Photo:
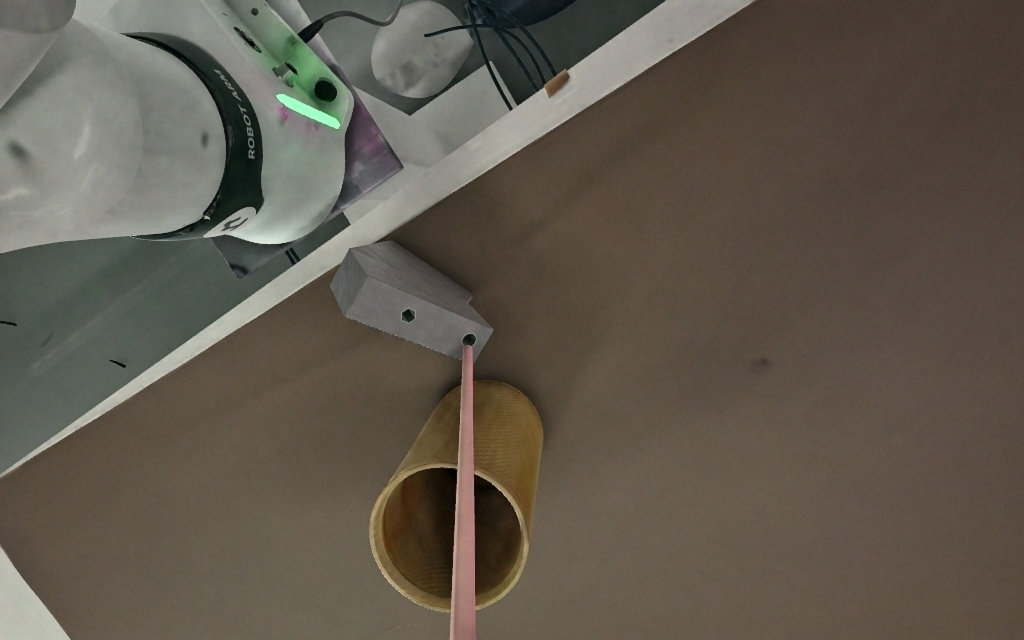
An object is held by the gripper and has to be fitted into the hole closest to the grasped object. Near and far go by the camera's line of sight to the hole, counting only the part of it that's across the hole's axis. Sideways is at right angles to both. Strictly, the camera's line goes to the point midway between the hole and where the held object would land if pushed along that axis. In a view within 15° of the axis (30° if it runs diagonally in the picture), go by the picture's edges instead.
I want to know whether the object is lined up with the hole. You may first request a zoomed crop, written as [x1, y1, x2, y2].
[420, 310, 520, 410]
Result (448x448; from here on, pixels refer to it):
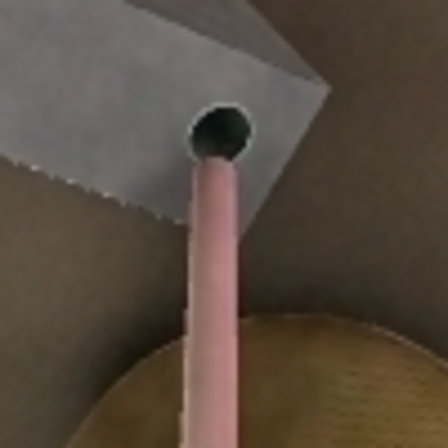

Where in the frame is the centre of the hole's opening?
(220, 135)

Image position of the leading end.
(214, 169)

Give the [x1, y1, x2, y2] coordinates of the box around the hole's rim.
[189, 106, 250, 165]

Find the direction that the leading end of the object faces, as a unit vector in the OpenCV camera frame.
[-0.06, -0.46, 0.89]

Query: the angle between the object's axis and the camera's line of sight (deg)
30 deg

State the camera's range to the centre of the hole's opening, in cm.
32.5 cm

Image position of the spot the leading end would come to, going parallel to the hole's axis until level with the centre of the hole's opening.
(203, 156)

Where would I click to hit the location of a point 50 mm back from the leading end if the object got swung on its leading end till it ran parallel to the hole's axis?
(381, 372)

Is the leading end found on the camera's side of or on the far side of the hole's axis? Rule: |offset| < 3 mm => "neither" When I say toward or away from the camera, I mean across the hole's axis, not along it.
neither

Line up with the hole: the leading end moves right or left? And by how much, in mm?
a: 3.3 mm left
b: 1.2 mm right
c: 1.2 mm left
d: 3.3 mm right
d
